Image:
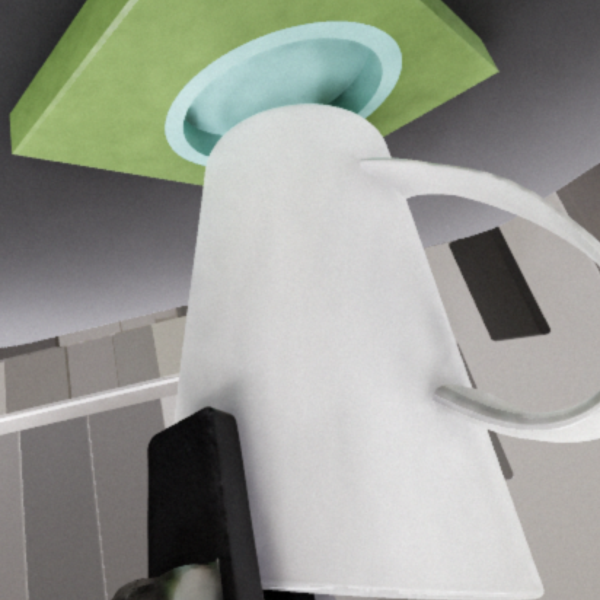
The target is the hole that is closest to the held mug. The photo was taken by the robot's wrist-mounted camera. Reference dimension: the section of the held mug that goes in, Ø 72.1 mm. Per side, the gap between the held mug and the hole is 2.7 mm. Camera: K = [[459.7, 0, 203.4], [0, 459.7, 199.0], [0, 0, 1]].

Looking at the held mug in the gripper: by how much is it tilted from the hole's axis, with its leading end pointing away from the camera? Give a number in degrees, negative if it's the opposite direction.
18
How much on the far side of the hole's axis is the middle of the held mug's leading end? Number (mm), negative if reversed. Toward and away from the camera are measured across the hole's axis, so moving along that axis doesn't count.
14
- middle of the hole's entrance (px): (280, 110)
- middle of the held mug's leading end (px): (293, 168)
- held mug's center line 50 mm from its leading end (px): (305, 281)
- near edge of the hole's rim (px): (262, 50)
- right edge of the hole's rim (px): (382, 74)
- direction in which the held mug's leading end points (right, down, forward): [0.04, -0.80, 0.60]
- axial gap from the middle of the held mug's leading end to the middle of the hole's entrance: 18 mm
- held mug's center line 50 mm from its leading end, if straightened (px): (332, 290)
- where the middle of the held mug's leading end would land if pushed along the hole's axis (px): (280, 129)
